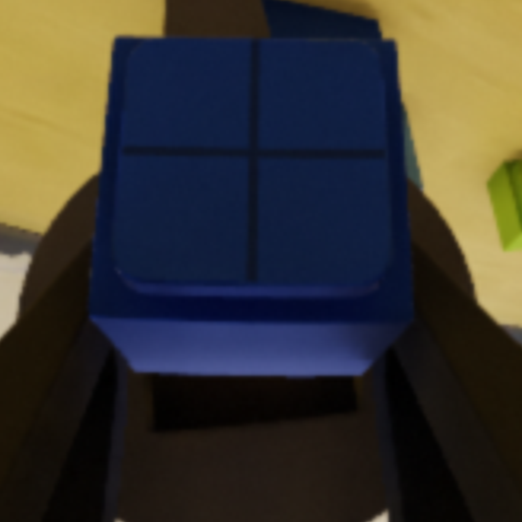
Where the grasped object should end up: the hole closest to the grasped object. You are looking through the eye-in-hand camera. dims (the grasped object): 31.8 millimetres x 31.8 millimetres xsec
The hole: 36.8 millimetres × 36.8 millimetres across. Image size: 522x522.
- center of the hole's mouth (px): (246, 321)
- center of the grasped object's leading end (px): (250, 267)
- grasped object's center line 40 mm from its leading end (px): (253, 165)
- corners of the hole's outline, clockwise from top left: (135, 234), (336, 213), (367, 409), (146, 433)
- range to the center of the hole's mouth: 15.2 cm
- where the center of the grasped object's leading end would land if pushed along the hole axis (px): (253, 321)

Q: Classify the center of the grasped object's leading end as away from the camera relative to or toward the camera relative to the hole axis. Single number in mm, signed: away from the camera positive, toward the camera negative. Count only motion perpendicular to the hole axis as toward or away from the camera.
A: -0.1

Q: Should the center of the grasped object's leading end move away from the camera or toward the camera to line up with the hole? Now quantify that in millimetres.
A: away, 0.1 mm

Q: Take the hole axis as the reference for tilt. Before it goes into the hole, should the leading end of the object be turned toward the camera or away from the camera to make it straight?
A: toward

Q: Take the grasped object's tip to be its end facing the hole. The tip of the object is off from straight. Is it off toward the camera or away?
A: away

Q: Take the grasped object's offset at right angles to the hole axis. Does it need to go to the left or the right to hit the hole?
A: left

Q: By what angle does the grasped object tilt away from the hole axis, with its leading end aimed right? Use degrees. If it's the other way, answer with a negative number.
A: -1

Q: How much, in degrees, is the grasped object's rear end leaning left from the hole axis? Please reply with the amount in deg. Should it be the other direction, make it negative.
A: -1

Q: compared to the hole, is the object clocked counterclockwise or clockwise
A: clockwise

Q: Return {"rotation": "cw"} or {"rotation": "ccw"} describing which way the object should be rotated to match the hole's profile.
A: {"rotation": "ccw"}
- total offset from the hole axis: 1.2 mm
